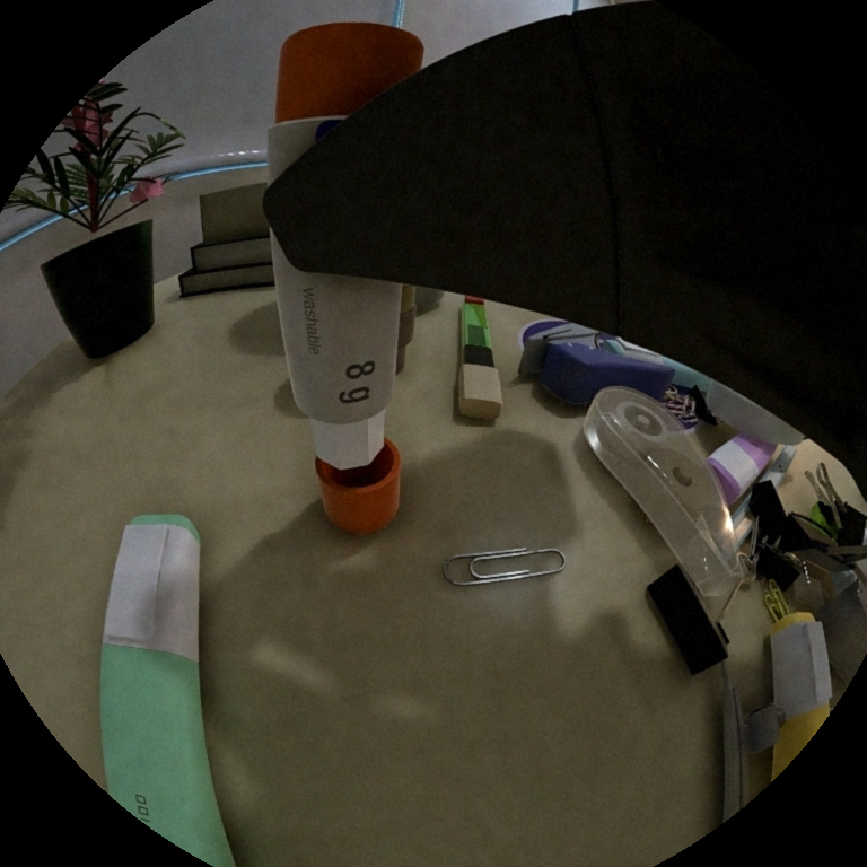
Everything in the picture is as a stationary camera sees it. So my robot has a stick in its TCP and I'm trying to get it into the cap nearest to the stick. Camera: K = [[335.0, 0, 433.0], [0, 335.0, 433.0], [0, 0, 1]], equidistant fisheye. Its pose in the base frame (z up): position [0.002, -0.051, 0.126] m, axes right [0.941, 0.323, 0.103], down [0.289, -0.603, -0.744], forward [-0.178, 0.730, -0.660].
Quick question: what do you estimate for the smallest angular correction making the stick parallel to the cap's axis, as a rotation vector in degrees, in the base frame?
[-6, -3, 0]
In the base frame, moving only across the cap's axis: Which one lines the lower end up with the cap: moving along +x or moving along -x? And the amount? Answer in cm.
0.2 cm +x
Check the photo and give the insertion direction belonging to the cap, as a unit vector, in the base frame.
[0.00, 0.00, -1.00]
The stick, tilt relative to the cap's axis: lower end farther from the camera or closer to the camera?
farther
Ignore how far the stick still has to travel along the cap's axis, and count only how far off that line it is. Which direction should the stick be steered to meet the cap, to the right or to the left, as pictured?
It should be steered to the right.
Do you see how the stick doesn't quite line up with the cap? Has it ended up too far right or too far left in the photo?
It's ended up too far left.
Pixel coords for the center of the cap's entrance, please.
[357, 459]
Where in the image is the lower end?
[348, 441]
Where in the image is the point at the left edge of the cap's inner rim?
[320, 462]
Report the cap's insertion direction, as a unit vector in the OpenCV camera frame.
[-0.10, 0.74, 0.66]
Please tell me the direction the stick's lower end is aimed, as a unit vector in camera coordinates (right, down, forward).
[-0.13, 0.66, 0.74]
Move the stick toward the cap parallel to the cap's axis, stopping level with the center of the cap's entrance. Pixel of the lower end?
[350, 457]
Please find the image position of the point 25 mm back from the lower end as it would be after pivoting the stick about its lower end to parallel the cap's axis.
[341, 345]
